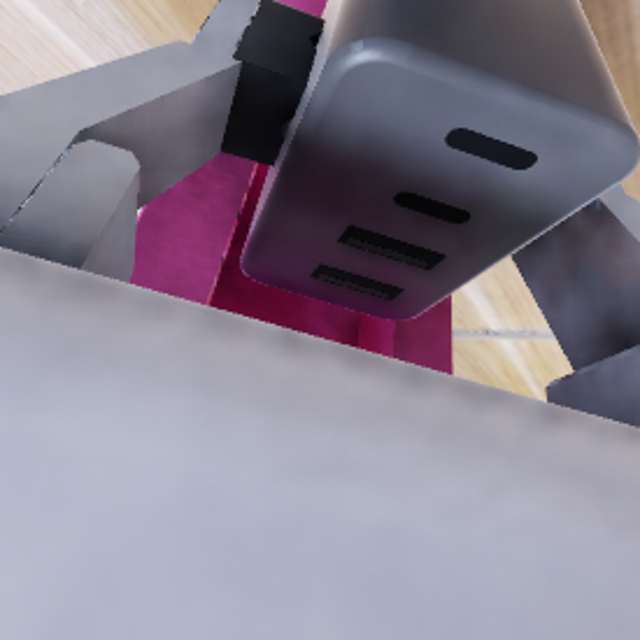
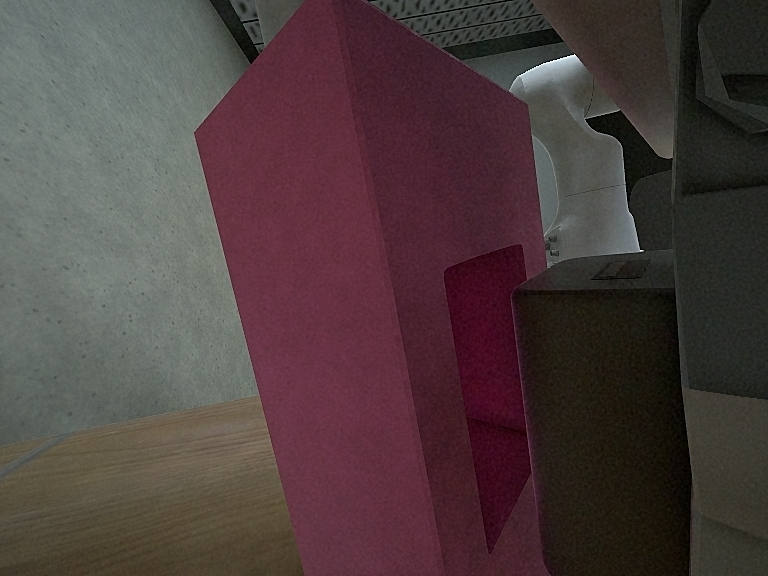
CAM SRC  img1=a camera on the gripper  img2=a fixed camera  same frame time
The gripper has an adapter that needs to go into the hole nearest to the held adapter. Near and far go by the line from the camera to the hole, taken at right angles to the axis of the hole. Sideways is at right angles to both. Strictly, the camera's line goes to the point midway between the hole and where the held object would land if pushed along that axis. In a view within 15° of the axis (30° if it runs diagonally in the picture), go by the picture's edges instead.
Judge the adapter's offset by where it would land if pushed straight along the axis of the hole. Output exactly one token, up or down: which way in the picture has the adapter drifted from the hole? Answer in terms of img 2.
down

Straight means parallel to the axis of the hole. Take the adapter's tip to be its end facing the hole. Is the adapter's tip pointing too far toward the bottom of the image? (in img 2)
No
